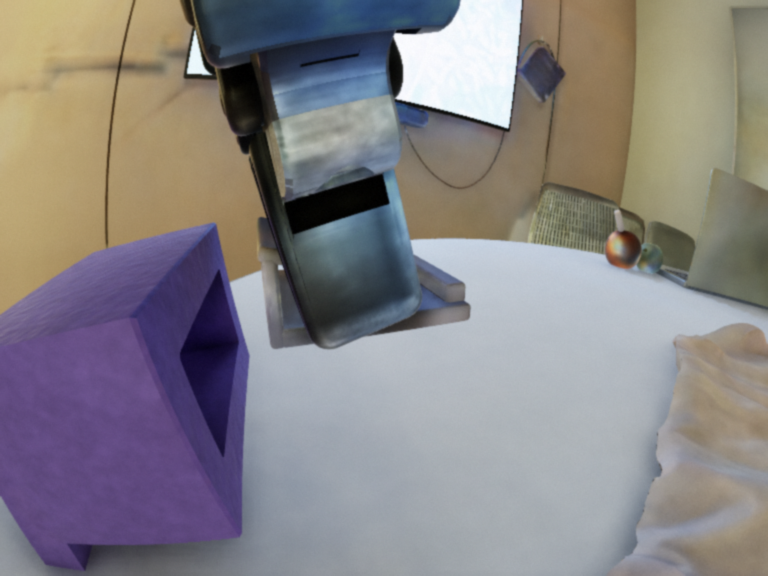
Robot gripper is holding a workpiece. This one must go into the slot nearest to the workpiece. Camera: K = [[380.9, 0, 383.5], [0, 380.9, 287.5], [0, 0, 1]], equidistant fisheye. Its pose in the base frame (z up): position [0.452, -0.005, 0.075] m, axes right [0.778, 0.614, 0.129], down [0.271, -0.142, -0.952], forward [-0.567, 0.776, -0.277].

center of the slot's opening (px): (217, 346)

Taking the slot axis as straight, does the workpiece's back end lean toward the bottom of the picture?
yes

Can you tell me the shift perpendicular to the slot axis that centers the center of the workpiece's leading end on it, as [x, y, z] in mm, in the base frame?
[13.8, -7.2, -9.2]

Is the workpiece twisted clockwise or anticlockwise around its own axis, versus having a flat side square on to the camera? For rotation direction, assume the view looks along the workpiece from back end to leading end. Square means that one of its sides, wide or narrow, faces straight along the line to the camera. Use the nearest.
anticlockwise

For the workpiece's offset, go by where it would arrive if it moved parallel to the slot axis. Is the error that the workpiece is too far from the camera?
Yes
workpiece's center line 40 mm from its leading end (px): (421, 255)
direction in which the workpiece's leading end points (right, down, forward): [-0.95, 0.11, -0.30]
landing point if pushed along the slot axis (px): (216, 279)
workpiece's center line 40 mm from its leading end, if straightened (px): (425, 240)

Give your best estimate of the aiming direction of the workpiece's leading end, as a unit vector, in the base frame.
[-0.53, -0.83, -0.14]

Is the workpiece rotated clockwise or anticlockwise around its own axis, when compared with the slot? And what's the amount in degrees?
clockwise, 1°

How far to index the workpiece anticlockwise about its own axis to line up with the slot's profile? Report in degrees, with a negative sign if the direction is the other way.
1
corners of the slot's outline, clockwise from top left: (219, 268), (239, 341), (223, 459), (178, 355)

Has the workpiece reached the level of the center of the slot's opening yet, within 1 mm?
no
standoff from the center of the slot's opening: 10 mm
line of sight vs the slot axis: 76°

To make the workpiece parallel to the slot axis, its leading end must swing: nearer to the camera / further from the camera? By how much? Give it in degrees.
further, 6°

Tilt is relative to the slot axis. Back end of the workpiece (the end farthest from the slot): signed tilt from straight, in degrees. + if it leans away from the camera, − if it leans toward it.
6°
